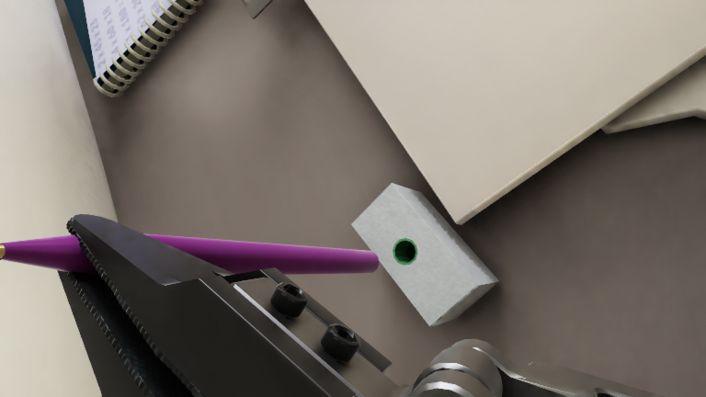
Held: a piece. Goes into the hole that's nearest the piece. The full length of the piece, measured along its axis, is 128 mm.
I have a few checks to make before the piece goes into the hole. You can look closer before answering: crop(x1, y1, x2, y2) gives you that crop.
crop(310, 190, 440, 320)
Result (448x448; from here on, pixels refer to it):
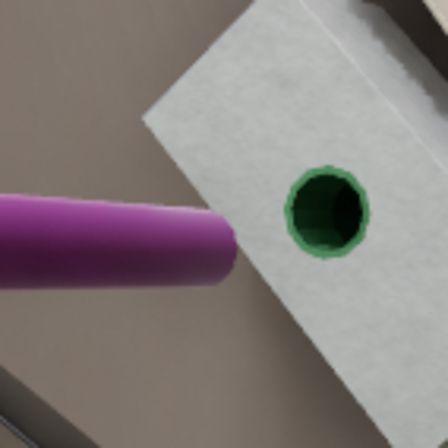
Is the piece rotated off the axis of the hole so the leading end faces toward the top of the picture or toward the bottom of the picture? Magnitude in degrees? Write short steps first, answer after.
Leading end at (202, 248)
30 mm back along its center line: (60, 244)
If it were straight, that would be at (57, 251)
The difference has a component of 7.0 px toward the top of the picture
At about 10.74 px/mm, that's 7.0 / 10.74 = 0.7 mm
Its rear end leans asin(0.7 / 30) = 1° that way, so its leading end points toward the bottom of the picture
Answer: down, 1°
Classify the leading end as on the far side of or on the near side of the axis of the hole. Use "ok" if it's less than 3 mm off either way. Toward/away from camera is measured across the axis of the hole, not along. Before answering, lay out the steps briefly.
Leading end at (202, 248), hole at (326, 212)
Gap along the axis ≈ 30.4 mm
Pushed straight in, it lands at (313, 246)
Its miss has a component of 13.9 px to the far side
Scale that way ≈ 7.32 px/mm
Offset = 13.9 / 7.32 = 1.9 mm
Answer: ok
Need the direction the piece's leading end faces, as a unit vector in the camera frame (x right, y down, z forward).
[0.48, 0.13, 0.87]
